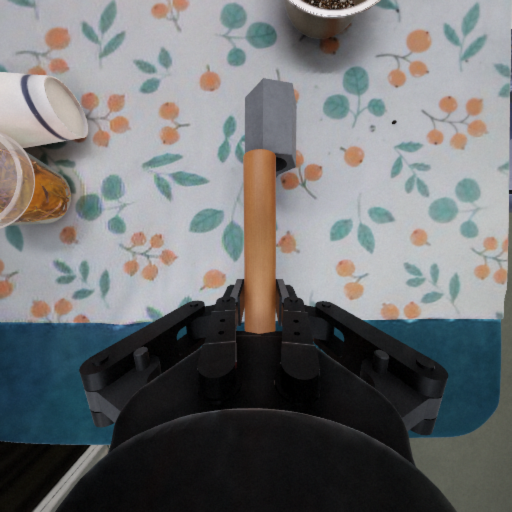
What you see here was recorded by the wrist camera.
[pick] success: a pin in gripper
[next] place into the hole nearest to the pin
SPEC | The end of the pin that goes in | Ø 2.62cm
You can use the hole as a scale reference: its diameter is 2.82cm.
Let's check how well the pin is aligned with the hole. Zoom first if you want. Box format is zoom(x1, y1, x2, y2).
zoom(150, 90, 360, 300)
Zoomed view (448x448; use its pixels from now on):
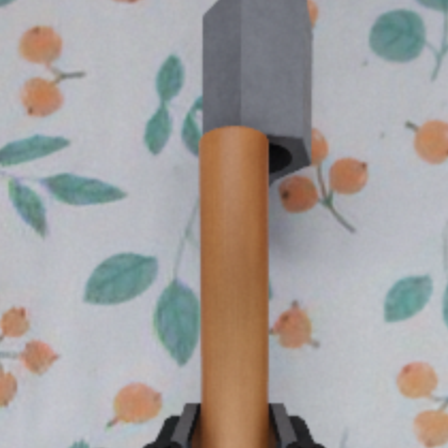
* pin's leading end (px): [233, 141]
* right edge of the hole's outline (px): [292, 159]
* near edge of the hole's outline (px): [259, 142]
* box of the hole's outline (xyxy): [224, 142, 292, 175]
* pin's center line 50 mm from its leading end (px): [233, 281]
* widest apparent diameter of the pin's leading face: 70 px
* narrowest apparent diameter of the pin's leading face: 30 px
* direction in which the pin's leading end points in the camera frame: [-0.01, -0.99, -0.11]
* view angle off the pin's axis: 68°
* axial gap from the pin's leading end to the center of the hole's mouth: 2 mm
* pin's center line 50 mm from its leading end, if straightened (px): [232, 279]
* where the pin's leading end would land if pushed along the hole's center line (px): [233, 136]
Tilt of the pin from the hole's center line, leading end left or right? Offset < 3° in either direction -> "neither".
neither
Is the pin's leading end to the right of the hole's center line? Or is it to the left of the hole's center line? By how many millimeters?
left, 9 mm
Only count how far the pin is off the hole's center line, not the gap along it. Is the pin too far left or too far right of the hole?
left
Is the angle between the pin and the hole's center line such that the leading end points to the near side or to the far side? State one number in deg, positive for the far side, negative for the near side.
-5
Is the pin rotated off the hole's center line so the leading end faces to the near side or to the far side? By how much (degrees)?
near side, 5°
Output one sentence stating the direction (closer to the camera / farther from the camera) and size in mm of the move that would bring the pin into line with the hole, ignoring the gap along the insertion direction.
Move it 19 mm farther from the camera.
